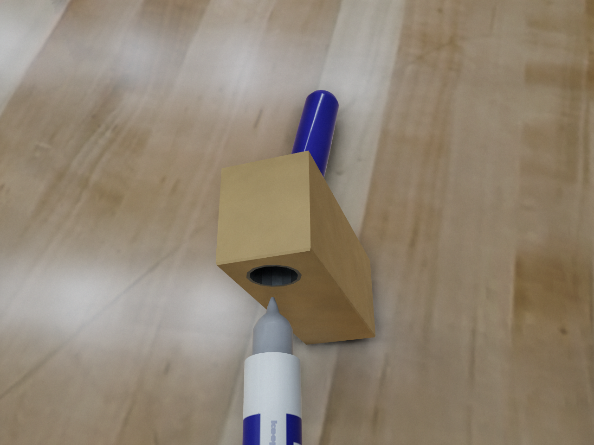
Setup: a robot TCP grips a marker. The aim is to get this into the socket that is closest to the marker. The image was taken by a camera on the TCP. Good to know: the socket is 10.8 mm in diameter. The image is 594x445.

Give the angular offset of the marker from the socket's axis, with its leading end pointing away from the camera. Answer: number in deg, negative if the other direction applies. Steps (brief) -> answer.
If it were straight, the marker would be seen about 69° from end-on
It's seen about 64° from end-on
Its tail end leans 69 - 64 = 5° towards the camera, so its leading end points away from the camera
Answer: +5
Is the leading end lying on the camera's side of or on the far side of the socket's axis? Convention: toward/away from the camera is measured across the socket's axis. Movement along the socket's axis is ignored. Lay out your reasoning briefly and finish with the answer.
Leading end at [272, 297], socket at [273, 276]
Gap along the axis ≈ 3.8 mm
Pushed straight in, it lands at [272, 282]
Its miss has a component of 5.9 px away from the camera
Scale that way ≈ 1.75 px/mm
Offset = 5.9 / 1.75 = 3.4 mm
Answer: Far side
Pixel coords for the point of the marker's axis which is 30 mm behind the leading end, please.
[272, 437]
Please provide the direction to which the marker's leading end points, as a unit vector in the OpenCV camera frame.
[-0.02, -0.84, 0.55]
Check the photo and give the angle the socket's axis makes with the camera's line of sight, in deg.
67°
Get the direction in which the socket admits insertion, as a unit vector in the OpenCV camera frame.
[-0.01, -0.88, 0.48]
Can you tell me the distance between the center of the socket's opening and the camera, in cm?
13.1 cm
